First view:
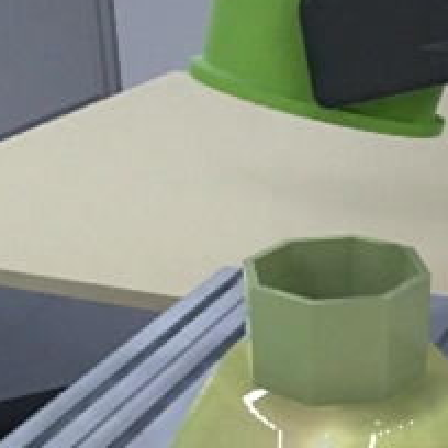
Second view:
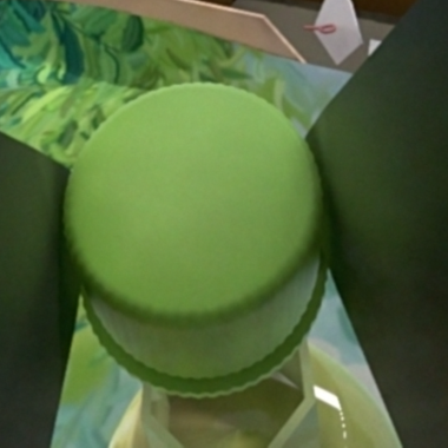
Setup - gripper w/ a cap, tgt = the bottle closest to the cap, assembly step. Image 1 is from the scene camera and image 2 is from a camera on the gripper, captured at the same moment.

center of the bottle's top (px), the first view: (334, 266)
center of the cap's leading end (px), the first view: (315, 101)
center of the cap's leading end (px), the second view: (204, 257)
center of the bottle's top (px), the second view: (227, 373)
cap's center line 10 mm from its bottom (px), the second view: (198, 223)
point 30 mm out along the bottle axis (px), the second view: (199, 237)
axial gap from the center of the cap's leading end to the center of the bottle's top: 22.7 mm
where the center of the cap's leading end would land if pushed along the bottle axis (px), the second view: (224, 356)
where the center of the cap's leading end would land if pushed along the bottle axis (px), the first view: (315, 268)
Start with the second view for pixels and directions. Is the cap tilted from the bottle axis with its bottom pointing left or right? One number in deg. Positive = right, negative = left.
-1
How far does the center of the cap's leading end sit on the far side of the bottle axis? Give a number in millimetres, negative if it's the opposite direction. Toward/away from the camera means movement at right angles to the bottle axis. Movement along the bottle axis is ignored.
+2.7
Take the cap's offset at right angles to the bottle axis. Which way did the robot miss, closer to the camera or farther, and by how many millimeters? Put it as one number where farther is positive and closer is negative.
+2.7 mm
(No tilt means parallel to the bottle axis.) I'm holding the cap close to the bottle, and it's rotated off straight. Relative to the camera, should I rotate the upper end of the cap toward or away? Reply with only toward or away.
away
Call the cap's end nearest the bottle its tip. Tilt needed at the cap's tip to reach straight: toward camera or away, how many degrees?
Toward, 16°
